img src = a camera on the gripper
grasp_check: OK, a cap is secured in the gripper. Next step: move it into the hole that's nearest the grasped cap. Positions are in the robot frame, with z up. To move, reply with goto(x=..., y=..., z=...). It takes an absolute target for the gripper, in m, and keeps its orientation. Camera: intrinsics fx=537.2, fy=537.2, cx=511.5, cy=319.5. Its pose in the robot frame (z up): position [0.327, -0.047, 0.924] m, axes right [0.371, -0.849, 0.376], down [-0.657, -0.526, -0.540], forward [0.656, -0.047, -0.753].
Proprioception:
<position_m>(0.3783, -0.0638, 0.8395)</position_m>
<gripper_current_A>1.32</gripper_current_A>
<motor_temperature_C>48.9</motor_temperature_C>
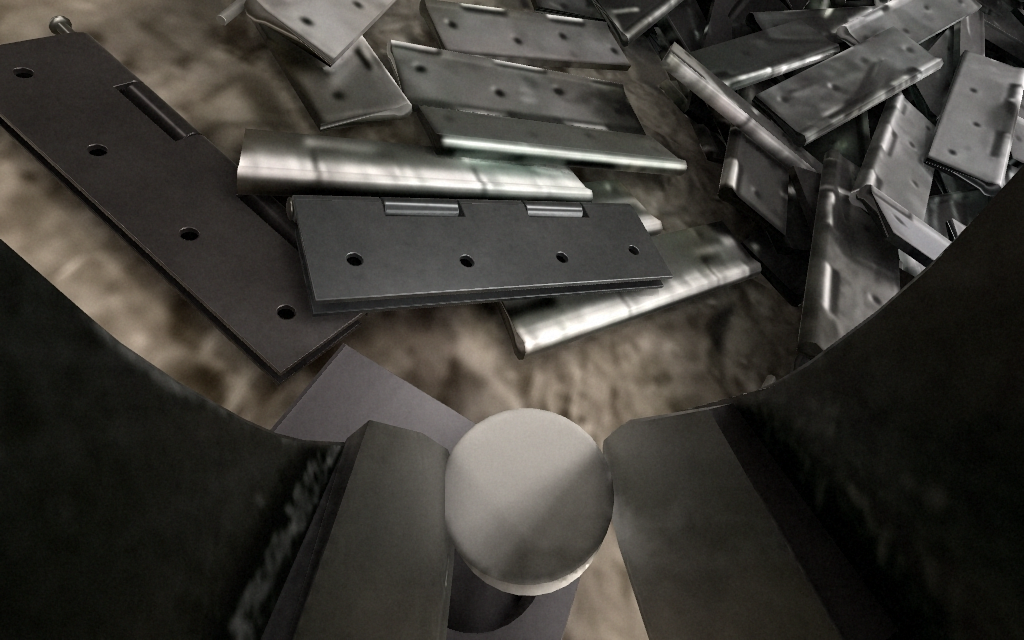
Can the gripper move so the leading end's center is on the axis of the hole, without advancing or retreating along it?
goto(x=0.3725, y=-0.0594, z=0.8395)

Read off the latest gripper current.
1.32 A

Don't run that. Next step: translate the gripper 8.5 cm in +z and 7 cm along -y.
goto(x=0.3783, y=-0.1338, z=0.9245)
